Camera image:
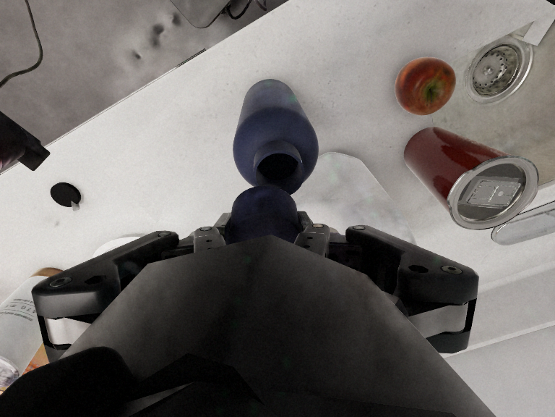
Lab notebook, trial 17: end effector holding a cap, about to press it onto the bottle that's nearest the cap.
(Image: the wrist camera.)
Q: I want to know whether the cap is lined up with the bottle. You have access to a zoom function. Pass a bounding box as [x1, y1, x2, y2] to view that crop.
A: [200, 100, 330, 230]
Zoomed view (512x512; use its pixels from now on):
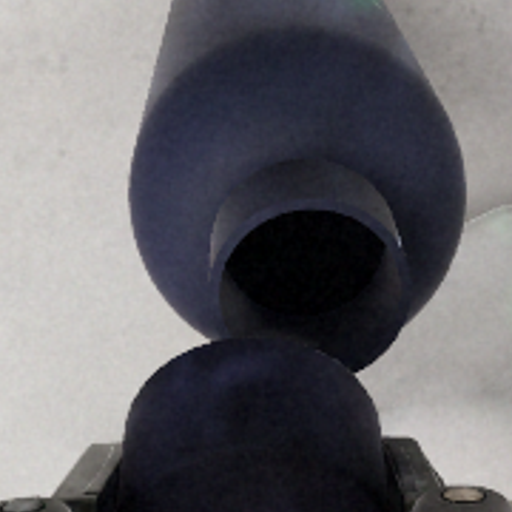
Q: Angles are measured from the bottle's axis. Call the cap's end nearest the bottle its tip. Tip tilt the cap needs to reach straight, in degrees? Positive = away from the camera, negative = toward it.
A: +8°
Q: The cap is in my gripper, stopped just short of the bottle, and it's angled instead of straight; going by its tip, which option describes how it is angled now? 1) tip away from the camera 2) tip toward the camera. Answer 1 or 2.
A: 2
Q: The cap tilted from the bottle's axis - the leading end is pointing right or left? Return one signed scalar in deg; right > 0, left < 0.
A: 1
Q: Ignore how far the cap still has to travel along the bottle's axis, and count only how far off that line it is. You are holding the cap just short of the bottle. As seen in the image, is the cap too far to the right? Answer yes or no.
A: No
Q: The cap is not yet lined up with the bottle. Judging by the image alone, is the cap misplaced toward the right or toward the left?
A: Toward the left
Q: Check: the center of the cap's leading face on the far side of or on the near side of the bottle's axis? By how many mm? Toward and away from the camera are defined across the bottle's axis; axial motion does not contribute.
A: far side, 13.7 mm
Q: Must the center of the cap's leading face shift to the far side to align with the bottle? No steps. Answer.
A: no
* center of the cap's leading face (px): (253, 438)
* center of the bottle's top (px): (310, 295)
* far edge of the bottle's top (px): (315, 385)
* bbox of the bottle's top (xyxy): [207, 197, 411, 384]
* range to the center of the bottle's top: 20.1 cm
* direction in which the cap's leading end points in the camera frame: [-0.03, -0.64, 0.77]
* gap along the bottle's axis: 24.7 mm
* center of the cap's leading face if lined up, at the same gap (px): (318, 360)
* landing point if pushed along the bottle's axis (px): (251, 367)
